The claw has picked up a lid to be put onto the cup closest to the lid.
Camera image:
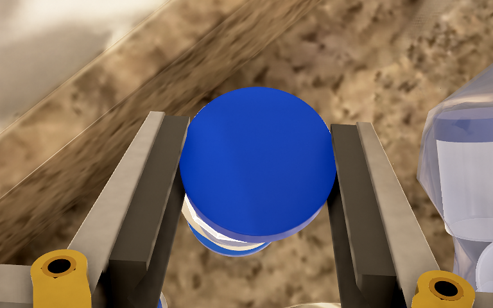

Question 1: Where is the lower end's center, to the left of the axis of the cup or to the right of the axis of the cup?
Right
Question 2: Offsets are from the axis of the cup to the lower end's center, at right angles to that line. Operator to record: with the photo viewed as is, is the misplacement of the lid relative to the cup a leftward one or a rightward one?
Rightward
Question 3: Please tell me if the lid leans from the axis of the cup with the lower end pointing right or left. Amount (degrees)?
0 degrees
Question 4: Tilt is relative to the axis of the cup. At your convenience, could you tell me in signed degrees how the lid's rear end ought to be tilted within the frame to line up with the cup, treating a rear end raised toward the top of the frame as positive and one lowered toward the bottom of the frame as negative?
-6°
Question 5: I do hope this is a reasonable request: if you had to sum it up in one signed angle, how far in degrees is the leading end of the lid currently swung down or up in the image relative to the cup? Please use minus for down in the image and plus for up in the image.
-6°
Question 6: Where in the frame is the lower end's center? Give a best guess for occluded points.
(257, 168)
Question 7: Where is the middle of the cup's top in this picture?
(239, 183)
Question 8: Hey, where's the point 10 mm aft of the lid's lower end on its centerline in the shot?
(258, 157)
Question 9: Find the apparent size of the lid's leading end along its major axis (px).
150 px
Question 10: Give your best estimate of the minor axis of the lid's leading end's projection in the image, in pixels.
142 px
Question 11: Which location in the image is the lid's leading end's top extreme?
(256, 99)
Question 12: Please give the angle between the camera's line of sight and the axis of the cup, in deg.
10 degrees
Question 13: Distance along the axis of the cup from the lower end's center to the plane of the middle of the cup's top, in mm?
Unclear when looking along the axis: probably 22 to 43 mm. A look from the side would help.
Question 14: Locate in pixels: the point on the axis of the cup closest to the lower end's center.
(239, 168)
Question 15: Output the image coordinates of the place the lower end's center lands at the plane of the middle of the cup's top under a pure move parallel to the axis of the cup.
(255, 183)
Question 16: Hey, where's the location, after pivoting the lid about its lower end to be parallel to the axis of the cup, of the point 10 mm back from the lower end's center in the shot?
(258, 161)
